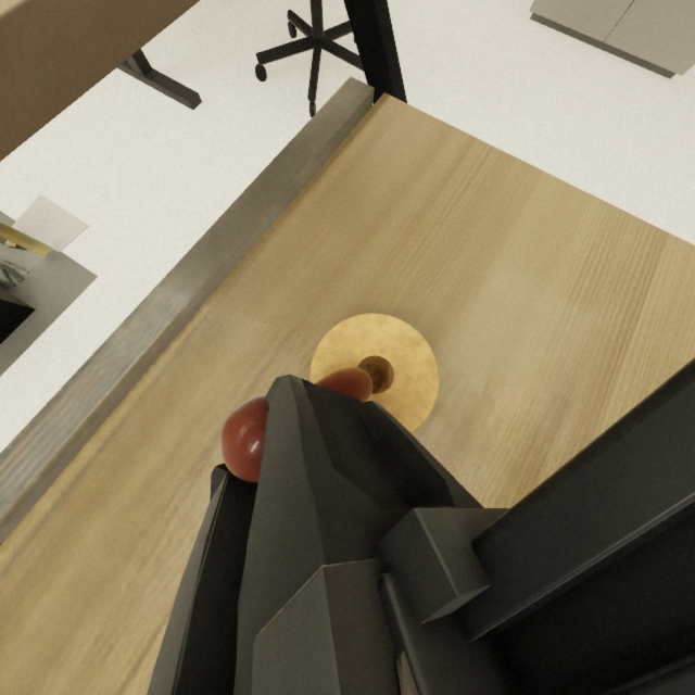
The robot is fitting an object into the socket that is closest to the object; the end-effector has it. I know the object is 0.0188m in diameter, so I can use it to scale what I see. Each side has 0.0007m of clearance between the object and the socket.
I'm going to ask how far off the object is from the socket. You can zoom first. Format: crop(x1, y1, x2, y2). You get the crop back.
crop(290, 320, 420, 450)
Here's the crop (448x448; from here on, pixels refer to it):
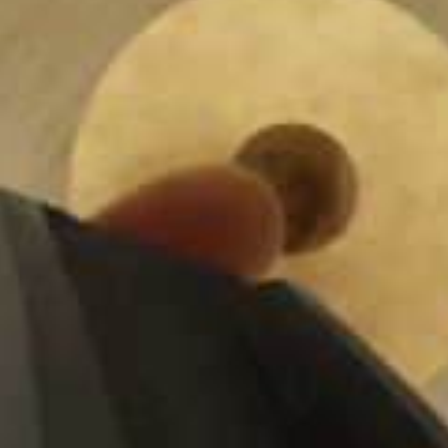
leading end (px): (229, 222)
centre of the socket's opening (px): (292, 187)
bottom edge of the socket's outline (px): (294, 254)
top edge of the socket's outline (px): (291, 122)
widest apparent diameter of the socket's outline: 134 px
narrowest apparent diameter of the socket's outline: 129 px
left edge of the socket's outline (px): (227, 187)
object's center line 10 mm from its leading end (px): (204, 237)
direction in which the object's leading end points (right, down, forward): [0.37, -0.04, 0.93]
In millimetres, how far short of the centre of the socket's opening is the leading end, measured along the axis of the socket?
Unclear when looking along the axis: about 5 to 18 mm. A look from the side would settle it.
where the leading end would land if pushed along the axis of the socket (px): (225, 226)
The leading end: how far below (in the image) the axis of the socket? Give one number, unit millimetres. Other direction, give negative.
6
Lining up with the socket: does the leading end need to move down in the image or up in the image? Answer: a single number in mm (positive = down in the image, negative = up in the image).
-6
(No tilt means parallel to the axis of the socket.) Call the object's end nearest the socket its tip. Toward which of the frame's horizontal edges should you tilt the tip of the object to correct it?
Toward the bottom edge
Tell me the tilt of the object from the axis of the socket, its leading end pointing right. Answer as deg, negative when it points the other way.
23
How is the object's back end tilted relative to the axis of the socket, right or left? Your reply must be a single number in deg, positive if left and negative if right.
23
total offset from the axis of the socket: 12 mm
